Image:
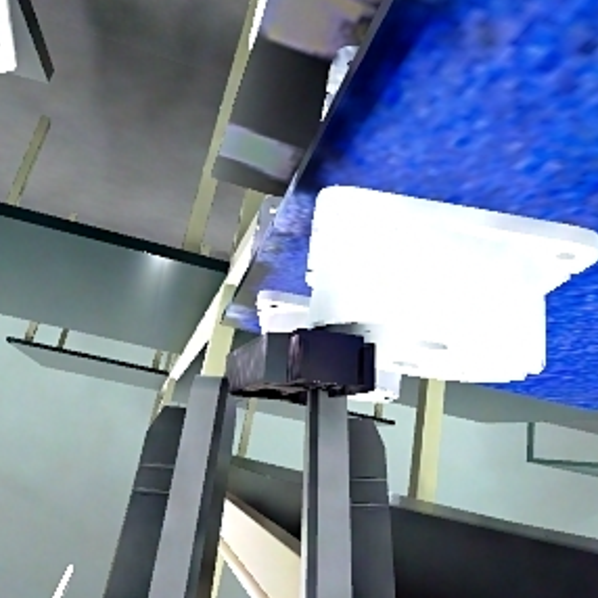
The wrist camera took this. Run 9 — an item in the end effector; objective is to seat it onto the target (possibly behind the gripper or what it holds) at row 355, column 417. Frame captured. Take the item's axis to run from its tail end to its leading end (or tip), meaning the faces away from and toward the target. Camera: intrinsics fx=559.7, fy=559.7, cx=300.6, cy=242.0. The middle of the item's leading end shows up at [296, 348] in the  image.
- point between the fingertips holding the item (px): [268, 434]
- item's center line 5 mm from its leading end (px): [295, 378]
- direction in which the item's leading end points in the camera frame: [0.05, -0.94, 0.35]
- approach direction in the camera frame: [0.18, -0.91, 0.36]
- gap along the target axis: 3.2 mm
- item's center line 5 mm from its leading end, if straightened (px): [291, 377]
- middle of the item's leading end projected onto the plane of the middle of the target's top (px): [300, 330]
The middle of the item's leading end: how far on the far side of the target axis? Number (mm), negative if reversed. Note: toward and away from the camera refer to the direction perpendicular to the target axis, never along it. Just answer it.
-4.6
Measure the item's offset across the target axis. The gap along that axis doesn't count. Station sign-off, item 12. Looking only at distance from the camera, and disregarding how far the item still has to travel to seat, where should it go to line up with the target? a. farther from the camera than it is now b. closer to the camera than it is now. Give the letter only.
a
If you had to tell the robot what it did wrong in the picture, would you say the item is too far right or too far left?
I'd say it's too far left.
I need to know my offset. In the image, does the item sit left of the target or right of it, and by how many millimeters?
Left of it, 20.9 mm
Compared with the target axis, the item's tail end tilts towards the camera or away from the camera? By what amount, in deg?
away, 2 degrees
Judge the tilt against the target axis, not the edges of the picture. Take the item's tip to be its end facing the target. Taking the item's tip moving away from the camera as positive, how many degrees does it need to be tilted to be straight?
2°
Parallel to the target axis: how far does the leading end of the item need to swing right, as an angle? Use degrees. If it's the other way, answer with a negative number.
7
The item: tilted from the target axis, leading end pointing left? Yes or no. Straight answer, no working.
yes
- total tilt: 7 degrees
